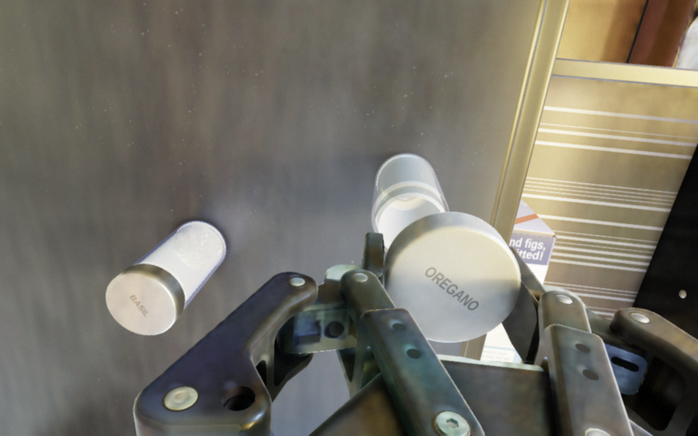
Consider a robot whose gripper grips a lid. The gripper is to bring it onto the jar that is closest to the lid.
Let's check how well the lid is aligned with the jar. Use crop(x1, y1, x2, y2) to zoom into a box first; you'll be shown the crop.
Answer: crop(300, 116, 620, 436)
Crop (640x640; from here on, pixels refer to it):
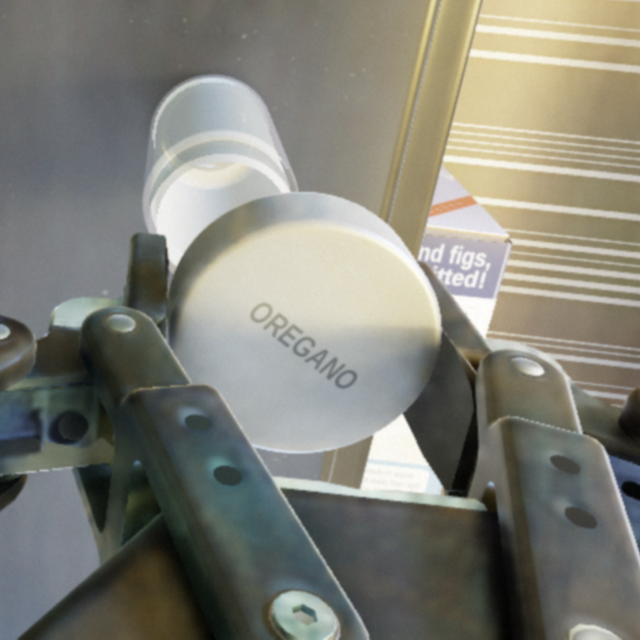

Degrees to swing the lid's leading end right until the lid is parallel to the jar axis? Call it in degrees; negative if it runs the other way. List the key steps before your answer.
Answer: Leading end at x=291, y=306
10 mm back along its center line: x=300, y=334
If it were straight, that would be at x=299, y=334
The difference has a component of 1.4 px right
At about 6.01 px/mm, that's 1.4 / 6.01 = 0.2 mm
Its rear end leans asin(0.2 / 10) = 1° that way, so its leading end points left
=> +1

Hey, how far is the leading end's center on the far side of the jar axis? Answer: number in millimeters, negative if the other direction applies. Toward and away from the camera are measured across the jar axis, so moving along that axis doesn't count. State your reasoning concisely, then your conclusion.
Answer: Leading end at x=291, y=306, jar at x=220, y=207
Gap along the axis ≈ 81.7 mm
Pushed straight on, it lands at x=252, y=163
Its miss has a component of 37.8 px to the near side
Scale that way ≈ 3.39 px/mm
Offset = 37.8 / 3.39 = 11.2 mm
=> -11.2

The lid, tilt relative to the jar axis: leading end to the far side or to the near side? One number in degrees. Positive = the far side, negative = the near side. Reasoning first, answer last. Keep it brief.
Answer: Leading end at x=291, y=306
10 mm back along its center line: x=300, y=334
If it were straight, that would be at x=299, y=334
The difference has a component of 0.4 px to the far side
At about 5.14 px/mm, that's 0.4 / 5.14 = 0.1 mm
Its rear end leans asin(0.1 / 10) = 1° that way, so its leading end points to the near side
=> -1
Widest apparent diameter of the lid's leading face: 252 px
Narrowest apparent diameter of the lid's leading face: 217 px
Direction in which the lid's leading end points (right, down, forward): [0.06, -0.37, 0.93]
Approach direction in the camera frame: [0.09, -0.36, 0.93]
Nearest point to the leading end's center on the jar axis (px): x=242, y=367
